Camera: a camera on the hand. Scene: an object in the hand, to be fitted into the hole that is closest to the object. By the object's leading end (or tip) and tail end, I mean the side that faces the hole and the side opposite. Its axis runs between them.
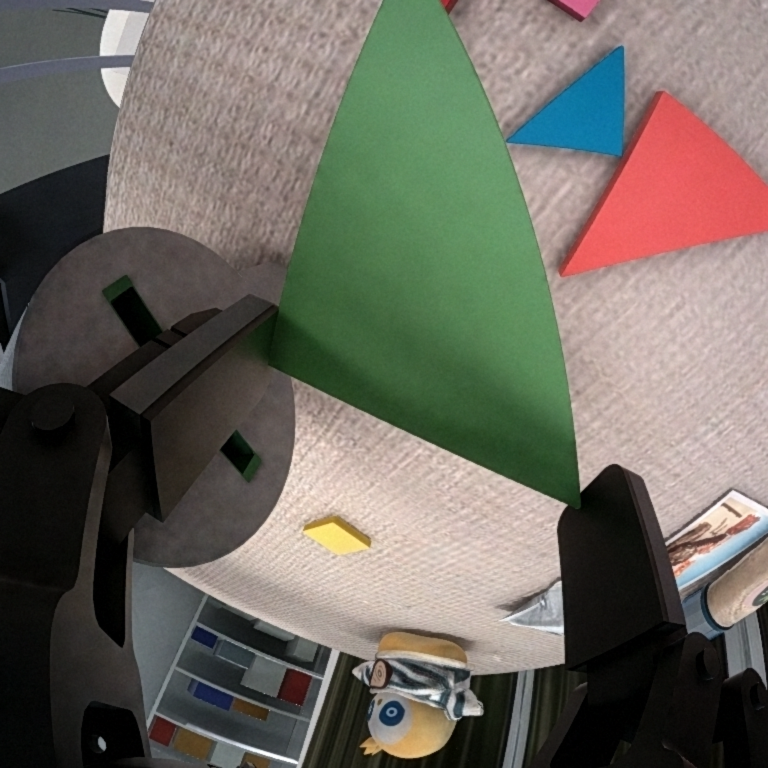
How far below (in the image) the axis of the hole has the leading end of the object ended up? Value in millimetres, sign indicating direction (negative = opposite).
0.2
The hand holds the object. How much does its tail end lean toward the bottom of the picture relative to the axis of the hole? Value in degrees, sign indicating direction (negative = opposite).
1
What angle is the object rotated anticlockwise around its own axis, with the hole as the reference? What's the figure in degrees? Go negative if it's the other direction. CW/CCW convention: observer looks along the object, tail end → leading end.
-2
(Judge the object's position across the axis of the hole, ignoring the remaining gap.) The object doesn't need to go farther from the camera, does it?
Yes, it does.
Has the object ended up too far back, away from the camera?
No
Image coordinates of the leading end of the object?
(273, 355)
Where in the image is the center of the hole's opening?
(185, 386)
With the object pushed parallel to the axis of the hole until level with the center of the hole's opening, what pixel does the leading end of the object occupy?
(177, 390)
